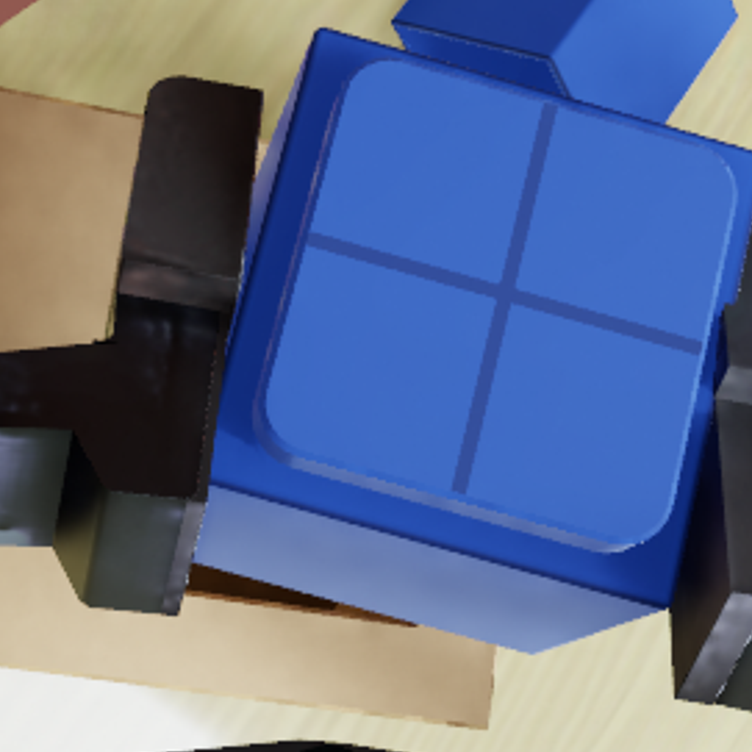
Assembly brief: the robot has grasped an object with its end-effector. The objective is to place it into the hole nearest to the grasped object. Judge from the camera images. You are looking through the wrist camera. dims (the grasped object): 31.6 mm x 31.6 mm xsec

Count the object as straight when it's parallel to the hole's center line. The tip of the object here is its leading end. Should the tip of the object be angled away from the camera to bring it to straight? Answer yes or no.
no
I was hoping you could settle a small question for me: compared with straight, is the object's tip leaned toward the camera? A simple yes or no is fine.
No
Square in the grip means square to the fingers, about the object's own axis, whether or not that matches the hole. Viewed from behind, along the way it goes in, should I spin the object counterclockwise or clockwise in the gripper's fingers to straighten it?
counterclockwise
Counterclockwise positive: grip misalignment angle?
-6°
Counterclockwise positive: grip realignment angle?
+6°
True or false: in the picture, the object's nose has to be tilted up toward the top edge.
True
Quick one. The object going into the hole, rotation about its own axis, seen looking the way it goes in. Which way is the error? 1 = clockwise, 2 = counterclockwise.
1
